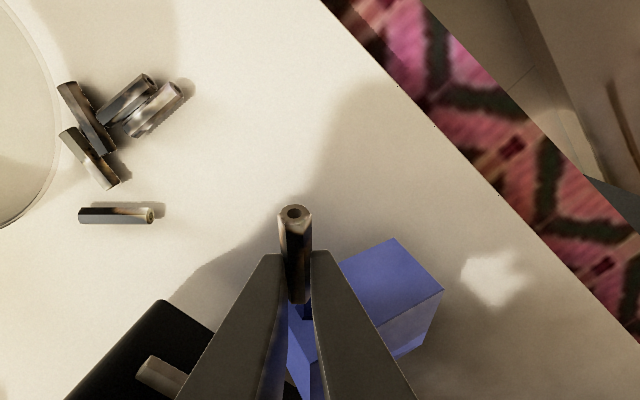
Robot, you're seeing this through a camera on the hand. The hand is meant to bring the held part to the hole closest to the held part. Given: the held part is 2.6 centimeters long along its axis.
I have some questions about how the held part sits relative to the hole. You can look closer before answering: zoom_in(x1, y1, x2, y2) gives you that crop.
zoom_in(210, 220, 380, 390)
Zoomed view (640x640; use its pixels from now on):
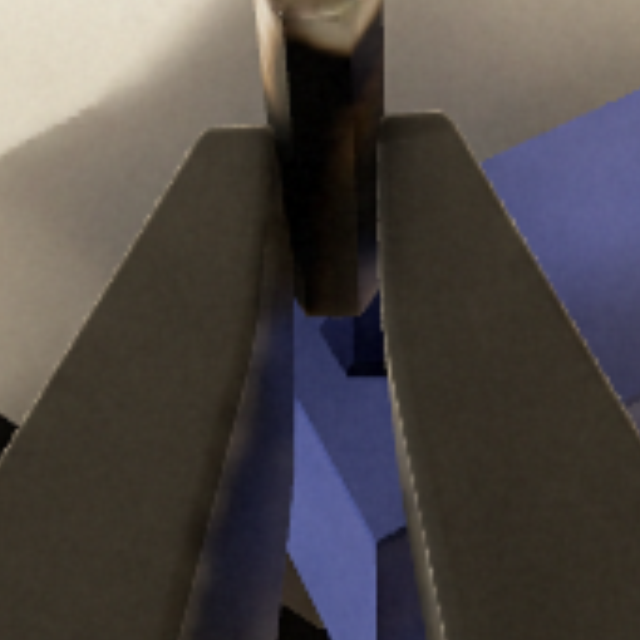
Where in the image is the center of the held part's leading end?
[334, 280]
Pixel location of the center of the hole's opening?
[381, 328]
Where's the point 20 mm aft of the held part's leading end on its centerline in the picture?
[322, 59]
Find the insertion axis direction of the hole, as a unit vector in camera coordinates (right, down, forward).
[-0.02, 0.75, 0.66]
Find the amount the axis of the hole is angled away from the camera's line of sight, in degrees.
32°
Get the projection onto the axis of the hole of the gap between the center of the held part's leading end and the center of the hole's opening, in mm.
8.7 mm
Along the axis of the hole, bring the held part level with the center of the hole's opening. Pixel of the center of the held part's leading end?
[337, 356]
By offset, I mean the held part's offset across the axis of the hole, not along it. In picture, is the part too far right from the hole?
No
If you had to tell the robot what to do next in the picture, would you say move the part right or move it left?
I'd say move it right.
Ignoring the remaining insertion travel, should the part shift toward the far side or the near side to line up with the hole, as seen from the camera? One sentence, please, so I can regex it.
It should shift toward the far side.
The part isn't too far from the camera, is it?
No, it isn't.
